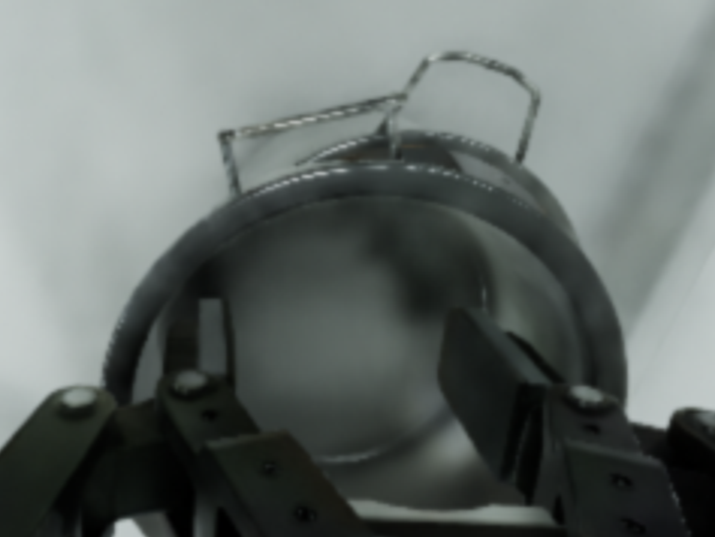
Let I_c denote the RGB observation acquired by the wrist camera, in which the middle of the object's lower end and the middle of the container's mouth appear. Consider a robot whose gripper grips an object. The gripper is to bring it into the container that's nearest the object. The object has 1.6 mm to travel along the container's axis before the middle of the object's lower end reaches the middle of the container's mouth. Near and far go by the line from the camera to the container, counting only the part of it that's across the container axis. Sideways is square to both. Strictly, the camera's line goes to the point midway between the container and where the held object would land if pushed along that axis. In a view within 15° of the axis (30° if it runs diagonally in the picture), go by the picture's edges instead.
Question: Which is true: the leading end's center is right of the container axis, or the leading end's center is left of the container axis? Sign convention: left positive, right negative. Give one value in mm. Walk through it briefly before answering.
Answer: Leading end at (324, 324), container at (396, 319)
Gap along the axis ≈ 1.6 mm
Pushed straight in, it lands at (323, 322)
Its miss has a component of 66.8 px left
Scale that way ≈ 3.96 px/mm
Offset = 66.8 / 3.96 = 16.9 mm
Final answer: 16.9
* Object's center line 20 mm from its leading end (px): (338, 361)
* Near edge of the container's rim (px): (323, 165)
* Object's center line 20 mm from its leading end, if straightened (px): (338, 362)
